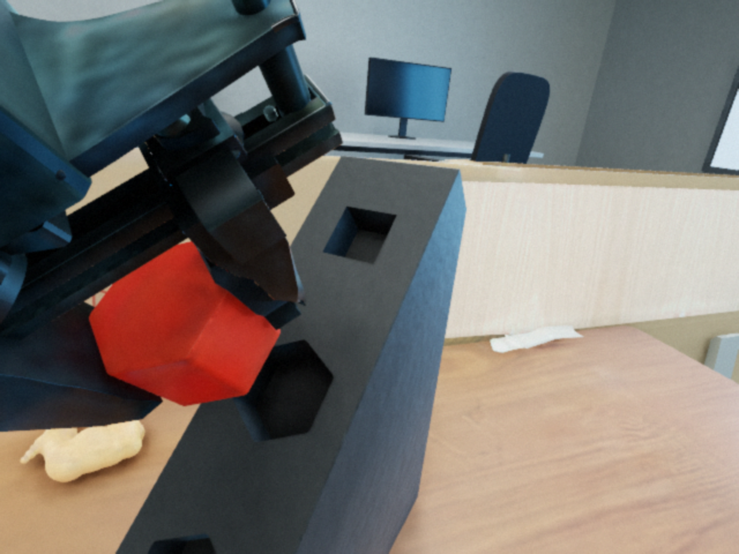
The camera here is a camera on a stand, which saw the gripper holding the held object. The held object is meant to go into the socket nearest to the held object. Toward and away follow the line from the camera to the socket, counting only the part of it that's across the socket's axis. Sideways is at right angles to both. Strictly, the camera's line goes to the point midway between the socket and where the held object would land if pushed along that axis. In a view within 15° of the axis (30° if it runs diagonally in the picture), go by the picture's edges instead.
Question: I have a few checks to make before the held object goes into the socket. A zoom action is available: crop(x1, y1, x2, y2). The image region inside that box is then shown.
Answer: crop(90, 260, 360, 530)
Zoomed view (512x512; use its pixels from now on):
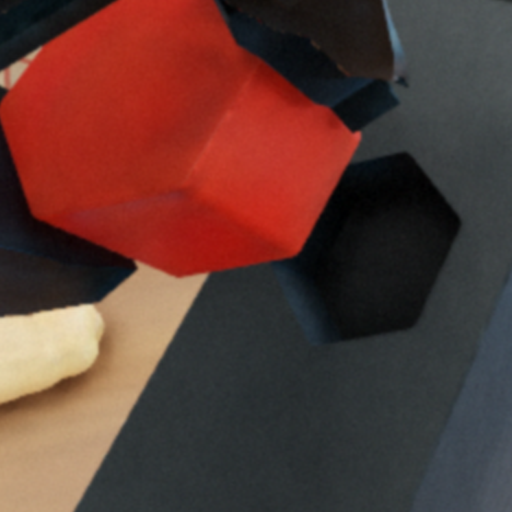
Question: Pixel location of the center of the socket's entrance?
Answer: [363, 243]
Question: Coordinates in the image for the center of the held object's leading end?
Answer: [246, 161]
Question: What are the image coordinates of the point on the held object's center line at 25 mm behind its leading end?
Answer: [136, 83]
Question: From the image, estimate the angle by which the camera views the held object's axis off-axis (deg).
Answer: 38.4°
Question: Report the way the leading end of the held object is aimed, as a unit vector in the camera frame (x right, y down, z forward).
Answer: [0.22, 0.50, 0.84]
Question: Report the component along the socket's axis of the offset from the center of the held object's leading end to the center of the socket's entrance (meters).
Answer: 0.0318 m
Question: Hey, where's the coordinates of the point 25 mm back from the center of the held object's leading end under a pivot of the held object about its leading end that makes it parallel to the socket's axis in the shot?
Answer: [125, 84]
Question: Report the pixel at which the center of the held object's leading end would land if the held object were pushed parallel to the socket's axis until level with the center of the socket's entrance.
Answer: [350, 228]
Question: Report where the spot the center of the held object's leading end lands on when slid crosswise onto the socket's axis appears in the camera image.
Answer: [260, 178]
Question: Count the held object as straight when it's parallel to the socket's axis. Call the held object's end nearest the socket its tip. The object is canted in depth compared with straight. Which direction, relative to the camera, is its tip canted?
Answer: Away from the camera
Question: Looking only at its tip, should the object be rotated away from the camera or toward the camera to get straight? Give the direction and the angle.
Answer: Toward the camera, 3.2°
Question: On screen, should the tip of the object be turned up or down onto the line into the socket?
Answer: up
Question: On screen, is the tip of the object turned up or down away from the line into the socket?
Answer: down
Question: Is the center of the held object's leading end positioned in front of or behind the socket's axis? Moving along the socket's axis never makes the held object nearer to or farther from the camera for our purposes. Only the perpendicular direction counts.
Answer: behind
